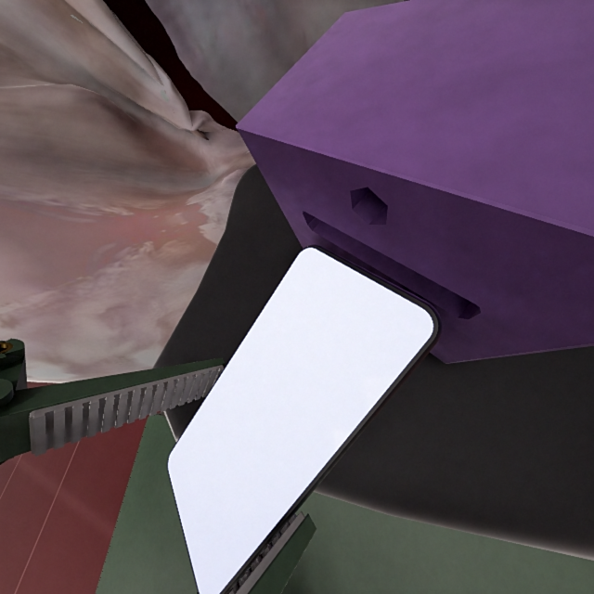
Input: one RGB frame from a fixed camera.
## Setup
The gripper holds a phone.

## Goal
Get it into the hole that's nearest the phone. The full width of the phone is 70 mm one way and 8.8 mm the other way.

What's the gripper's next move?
Swing the phone's tail end 7° left and 11° towards the camera, pivoting on its leading end. Twist it 5° clockwise, as seen from its tail end. Shift the phone 3 mm left and 7 mm towards the camera. Then push it straight in.

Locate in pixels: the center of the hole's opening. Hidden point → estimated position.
[369, 256]

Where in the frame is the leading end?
[365, 270]

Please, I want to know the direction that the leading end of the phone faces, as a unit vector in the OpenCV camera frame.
[0.55, -0.82, -0.14]

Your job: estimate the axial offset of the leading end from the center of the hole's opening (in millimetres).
3

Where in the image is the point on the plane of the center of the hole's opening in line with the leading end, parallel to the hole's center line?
[369, 265]
